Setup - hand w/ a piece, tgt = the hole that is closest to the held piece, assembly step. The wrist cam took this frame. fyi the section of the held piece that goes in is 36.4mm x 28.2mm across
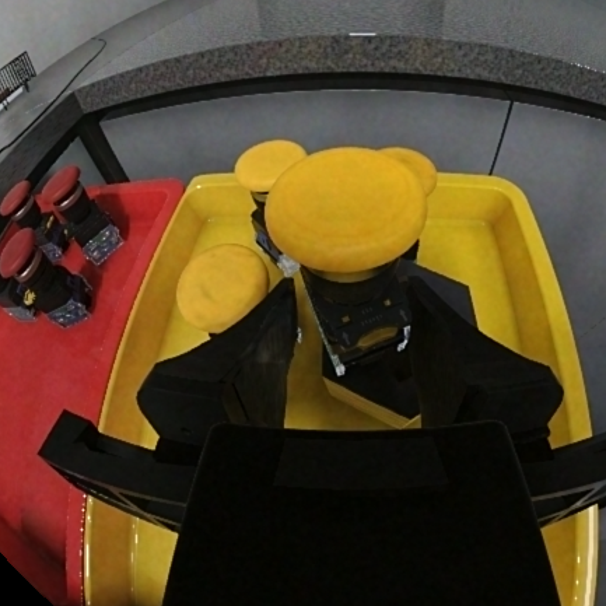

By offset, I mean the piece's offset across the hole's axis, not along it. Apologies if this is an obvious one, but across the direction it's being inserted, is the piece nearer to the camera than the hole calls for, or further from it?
nearer
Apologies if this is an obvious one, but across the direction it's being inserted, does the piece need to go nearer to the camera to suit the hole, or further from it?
further
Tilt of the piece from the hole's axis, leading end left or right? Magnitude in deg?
right, 1°
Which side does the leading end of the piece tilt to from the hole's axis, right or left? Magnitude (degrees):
right, 1°
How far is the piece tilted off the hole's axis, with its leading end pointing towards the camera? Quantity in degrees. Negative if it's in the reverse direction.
0
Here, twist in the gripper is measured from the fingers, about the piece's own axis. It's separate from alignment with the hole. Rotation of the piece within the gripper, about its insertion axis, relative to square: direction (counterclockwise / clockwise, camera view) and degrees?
counterclockwise, 22°
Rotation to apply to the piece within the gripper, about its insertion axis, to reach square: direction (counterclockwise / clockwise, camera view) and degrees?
clockwise, 22°
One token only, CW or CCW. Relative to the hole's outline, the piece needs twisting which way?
CCW
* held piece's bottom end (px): [356, 329]
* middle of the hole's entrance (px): [402, 328]
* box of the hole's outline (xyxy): [348, 279, 457, 384]
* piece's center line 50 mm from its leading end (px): [349, 255]
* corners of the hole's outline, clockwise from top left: [348, 311], [405, 279], [457, 344], [399, 384]
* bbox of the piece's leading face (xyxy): [311, 286, 404, 376]
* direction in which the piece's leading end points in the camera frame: [0.03, 0.62, 0.79]
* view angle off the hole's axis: 24°
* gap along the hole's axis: 4 mm
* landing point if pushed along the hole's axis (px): [356, 332]
